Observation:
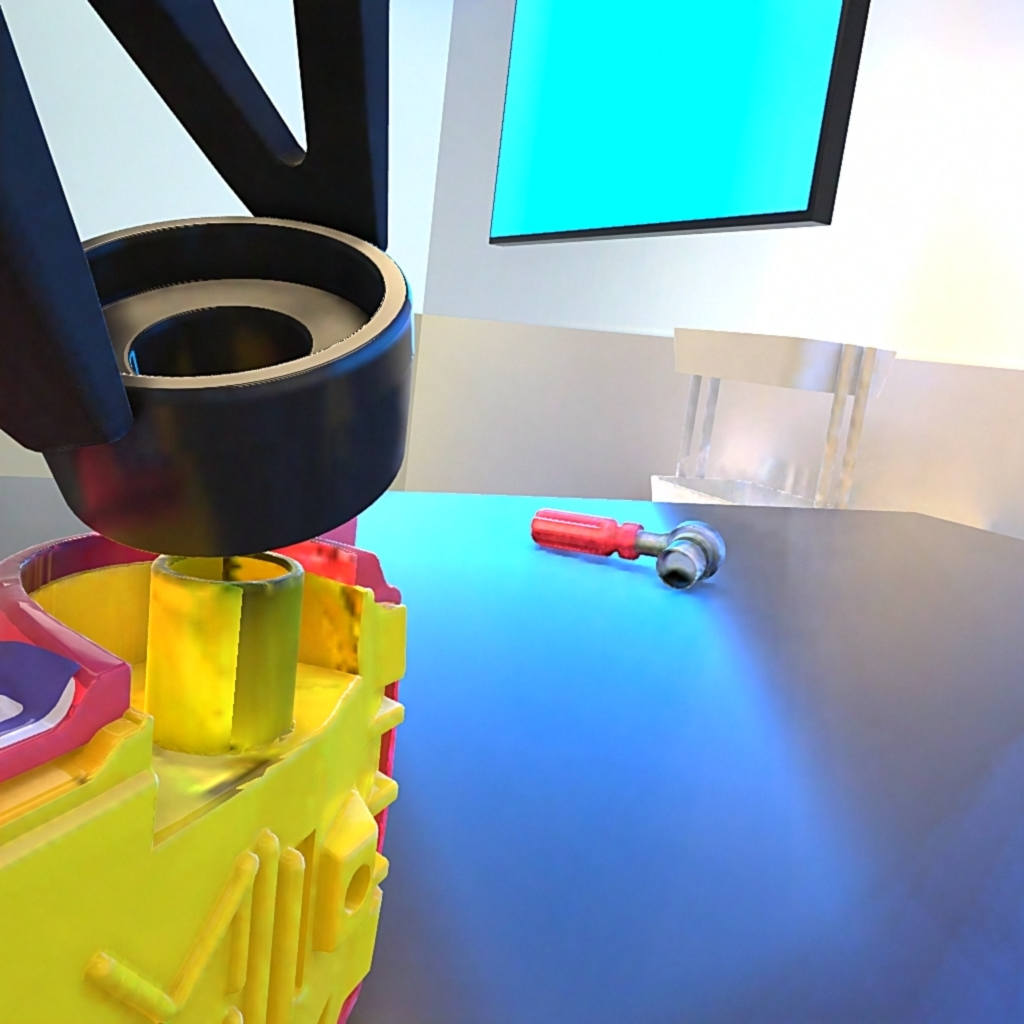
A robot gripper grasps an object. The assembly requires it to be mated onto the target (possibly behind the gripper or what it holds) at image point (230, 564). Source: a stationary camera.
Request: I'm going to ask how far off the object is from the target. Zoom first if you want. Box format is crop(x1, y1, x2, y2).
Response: crop(0, 140, 550, 690)
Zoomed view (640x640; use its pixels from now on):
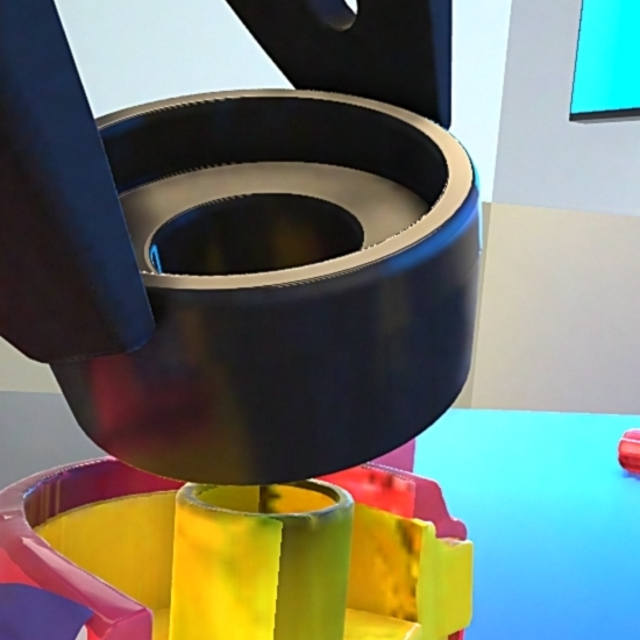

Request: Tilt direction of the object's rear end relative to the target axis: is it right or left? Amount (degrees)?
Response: 11° left

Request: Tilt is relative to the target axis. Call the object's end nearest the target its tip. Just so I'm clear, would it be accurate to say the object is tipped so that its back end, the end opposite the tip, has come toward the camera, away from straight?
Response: Yes

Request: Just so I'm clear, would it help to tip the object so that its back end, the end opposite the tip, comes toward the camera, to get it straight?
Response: No

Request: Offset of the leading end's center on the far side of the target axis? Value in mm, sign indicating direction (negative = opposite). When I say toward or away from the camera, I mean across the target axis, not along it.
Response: -1

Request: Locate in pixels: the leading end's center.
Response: (277, 360)

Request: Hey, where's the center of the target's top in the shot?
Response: (267, 493)

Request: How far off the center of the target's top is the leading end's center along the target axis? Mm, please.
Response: 16 mm

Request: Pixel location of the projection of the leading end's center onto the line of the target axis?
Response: (276, 359)

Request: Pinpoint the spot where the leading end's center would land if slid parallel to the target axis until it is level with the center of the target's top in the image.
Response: (269, 495)
